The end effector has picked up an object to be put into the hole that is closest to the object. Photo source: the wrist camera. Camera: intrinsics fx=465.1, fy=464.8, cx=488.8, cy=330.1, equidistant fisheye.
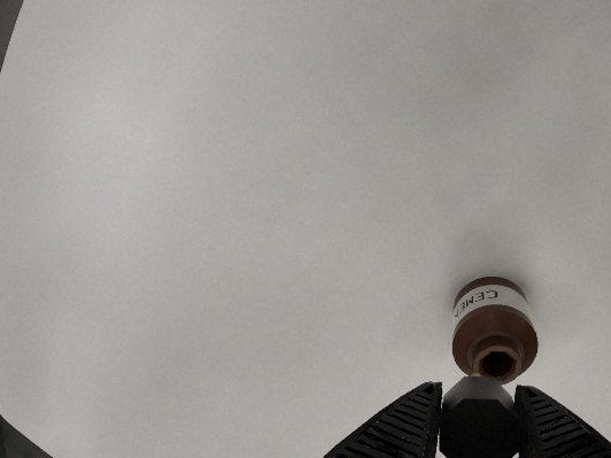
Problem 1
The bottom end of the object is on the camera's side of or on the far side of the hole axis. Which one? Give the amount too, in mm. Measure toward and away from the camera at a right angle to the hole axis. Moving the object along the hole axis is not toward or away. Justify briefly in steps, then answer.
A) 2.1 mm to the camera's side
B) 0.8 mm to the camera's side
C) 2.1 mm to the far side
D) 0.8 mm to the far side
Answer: Leading end at (475, 377), hole at (497, 366)
Gap along the axis ≈ 9.3 mm
Pushed straight in, it lands at (475, 364)
Its miss has a component of 3.8 px towards the camera
Scale that way ≈ 1.85 px/mm
Offset = 3.8 / 1.85 = 2.1 mm
So: A
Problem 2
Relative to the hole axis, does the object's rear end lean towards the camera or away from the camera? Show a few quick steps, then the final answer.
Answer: If it were straight, the object would be seen about 38° from end-on
It's seen about 14° from end-on
Its rear end leans 38 - 14 = 24° towards the camera, so its leading end points away from the camera
So: towards
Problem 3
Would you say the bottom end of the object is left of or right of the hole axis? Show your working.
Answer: Leading end at (475, 377), hole at (497, 366)
Gap along the axis ≈ 9.3 mm
Pushed straight in, it lands at (475, 364)
Its miss has a component of 22.1 px left
Scale that way ≈ 2.29 px/mm
Offset = 22.1 / 2.29 = 9.7 mm
So: left
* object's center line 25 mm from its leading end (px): (476, 393)
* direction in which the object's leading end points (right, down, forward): [-0.04, -0.14, 0.99]
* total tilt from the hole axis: 24°
